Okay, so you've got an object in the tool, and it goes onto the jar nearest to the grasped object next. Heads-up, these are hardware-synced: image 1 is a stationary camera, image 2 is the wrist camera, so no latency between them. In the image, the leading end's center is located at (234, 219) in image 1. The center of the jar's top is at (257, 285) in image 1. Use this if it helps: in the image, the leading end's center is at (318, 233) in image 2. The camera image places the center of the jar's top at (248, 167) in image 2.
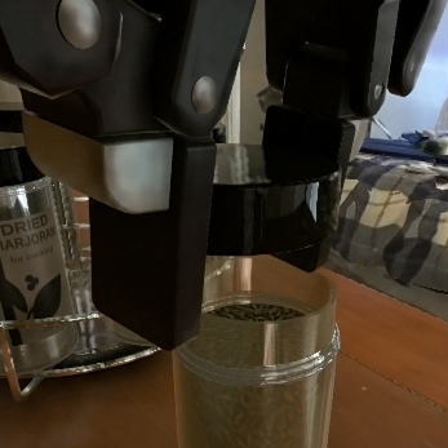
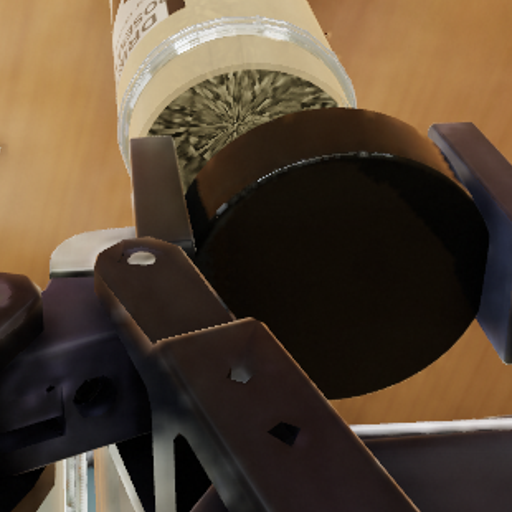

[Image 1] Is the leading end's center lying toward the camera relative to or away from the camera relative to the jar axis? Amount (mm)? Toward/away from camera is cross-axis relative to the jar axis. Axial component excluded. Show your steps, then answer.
Image 1: leading end at (234, 219), jar at (257, 285)
Image 2: leading end at (318, 233), jar at (248, 167)
Let g be the gap along the axis, d the offset away from image 1's camera, and s the offset to the right in image 1
s ≈ -5.5 mm
In image 1 it looks 14.2 mm out along the axis: 0.91 g + 0.41 d + 0.01 s = 14.2
In image 2 it looks 7.6 mm across the axis (right is positive): -0.92 d - 0.39 s = 7.6
Solving: g = 18.3 mm, d = -5.9 mm
So: 5.9 mm toward
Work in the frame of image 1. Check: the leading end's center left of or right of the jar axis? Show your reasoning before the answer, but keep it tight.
Leading end at (234, 219), jar at (257, 285)
Gap along the axis ≈ 18.2 mm
Pushed straight on, it lands at (234, 295)
Its miss has a component of 23.3 px left
Scale that way ≈ 4.21 px/mm
Offset = 23.3 / 4.21 = 5.5 mm
So: left
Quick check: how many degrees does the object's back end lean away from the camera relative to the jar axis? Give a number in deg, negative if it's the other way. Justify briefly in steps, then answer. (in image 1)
Leading end at (234, 219)
10 mm back along its center line: (233, 172)
If it were straight, that would be at (234, 172)
The difference has a component of 0.1 px toward the camera
At about 0.98 px/mm, that's 0.1 / 0.98 = 0.1 mm
Its back end leans asin(0.1 / 10) = 1° that way, so its leading end points away from the camera
So: -1
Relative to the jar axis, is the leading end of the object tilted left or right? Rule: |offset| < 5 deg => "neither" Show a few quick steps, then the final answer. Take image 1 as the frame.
Leading end at (234, 219)
10 mm back along its center line: (233, 172)
If it were straight, that would be at (234, 172)
The difference has a component of 1.1 px left
At about 4.89 px/mm, that's 1.1 / 4.89 = 0.2 mm
Its back end leans asin(0.2 / 10) = 1° that way, so its leading end points right
So: neither
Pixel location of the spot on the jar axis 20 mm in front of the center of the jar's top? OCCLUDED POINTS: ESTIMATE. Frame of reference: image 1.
(259, 205)
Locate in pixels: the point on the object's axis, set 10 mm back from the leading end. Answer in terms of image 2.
(334, 275)
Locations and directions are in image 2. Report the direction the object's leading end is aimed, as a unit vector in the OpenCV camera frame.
[-0.06, -0.44, 0.89]
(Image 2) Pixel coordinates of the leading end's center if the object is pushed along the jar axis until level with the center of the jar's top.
(295, 169)
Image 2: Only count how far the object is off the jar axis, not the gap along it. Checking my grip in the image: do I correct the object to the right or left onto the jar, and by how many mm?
Left, 7.5 mm
